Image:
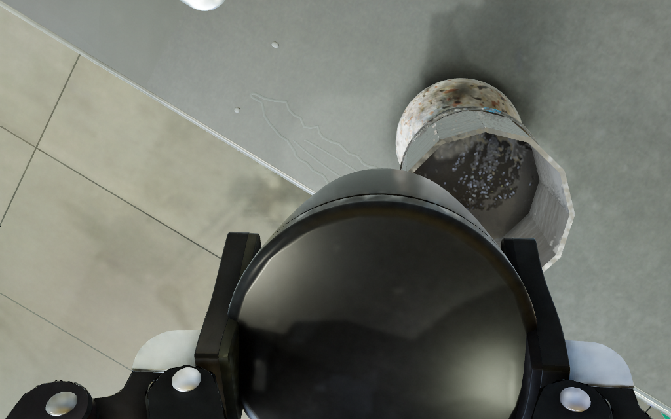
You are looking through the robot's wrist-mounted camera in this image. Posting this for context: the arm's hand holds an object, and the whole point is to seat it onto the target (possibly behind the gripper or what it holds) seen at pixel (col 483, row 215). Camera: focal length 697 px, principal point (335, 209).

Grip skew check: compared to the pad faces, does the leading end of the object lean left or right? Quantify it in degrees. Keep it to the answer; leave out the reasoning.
0°
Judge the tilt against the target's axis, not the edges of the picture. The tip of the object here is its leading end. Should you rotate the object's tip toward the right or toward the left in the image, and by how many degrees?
Toward the right, 3°
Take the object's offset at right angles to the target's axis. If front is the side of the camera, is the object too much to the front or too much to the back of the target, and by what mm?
Too much to the back, 4 mm.
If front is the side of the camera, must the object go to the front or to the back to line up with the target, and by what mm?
To the front, 4 mm.
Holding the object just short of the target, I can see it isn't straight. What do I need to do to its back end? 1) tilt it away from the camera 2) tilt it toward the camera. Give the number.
2
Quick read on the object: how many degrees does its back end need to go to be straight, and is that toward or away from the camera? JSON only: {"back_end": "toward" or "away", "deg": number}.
{"back_end": "toward", "deg": 2}
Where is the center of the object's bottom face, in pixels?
(381, 262)
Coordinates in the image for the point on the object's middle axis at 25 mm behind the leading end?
(382, 300)
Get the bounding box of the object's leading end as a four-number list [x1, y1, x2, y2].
[285, 167, 479, 350]
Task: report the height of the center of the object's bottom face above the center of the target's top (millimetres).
22
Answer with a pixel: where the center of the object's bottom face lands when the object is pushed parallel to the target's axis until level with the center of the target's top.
(385, 238)
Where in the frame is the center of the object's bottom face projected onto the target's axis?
(492, 238)
